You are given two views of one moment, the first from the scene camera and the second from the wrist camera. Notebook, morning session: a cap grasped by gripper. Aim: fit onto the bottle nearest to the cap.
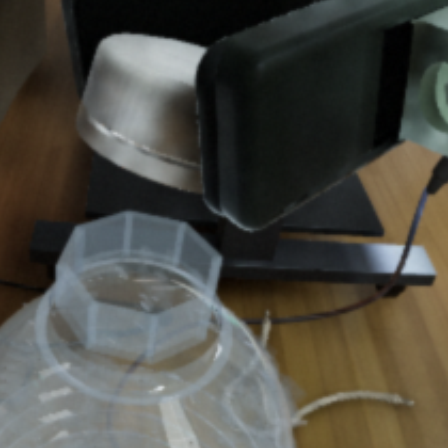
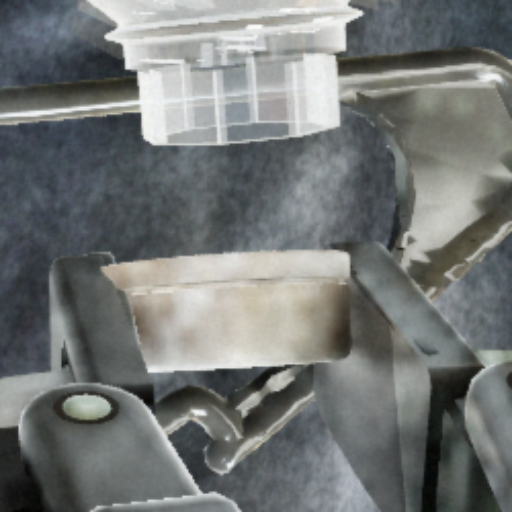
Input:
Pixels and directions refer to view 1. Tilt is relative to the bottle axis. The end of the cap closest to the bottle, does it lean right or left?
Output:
It leans left.
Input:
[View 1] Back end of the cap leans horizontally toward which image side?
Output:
Right
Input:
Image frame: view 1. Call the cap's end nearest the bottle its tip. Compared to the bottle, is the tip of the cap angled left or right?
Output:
Left.
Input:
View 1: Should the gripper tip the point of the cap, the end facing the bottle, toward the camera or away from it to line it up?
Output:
Away from it
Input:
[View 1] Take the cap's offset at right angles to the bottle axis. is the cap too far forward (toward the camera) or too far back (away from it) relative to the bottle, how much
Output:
too far back, 8 mm
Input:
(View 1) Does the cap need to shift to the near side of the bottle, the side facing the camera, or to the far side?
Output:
near
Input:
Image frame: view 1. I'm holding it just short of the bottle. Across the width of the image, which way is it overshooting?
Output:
To the right.
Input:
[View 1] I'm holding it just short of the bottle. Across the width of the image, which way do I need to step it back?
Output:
To the left.
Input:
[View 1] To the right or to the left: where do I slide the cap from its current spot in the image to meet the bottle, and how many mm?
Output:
To the left, 3 mm
